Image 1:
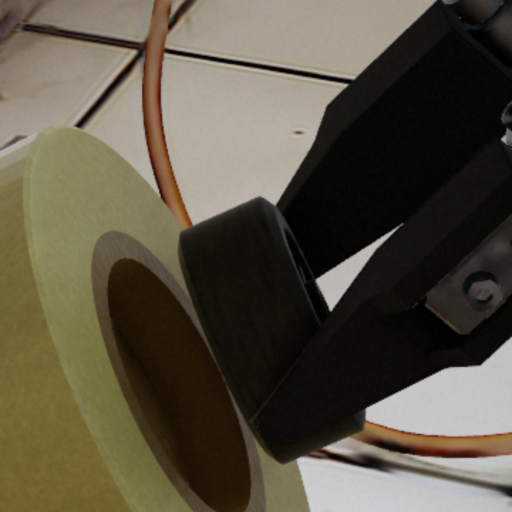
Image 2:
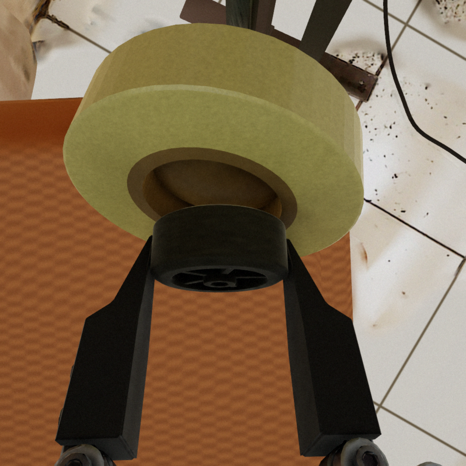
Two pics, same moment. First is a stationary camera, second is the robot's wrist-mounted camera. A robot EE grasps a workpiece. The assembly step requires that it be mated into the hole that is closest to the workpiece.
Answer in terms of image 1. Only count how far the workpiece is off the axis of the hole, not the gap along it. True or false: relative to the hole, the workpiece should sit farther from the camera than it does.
False
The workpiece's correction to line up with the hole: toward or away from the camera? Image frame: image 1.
Toward
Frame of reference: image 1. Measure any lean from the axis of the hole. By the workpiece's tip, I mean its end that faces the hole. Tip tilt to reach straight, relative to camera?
12° away from the camera.
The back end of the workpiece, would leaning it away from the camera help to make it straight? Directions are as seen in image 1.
No
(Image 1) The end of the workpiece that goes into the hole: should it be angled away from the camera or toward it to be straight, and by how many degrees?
Away from the camera, 12°
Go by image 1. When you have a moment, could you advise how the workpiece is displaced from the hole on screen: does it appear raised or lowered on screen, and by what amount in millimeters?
Raised, 2.2 mm
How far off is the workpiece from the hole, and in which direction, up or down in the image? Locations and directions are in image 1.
2.2 mm up
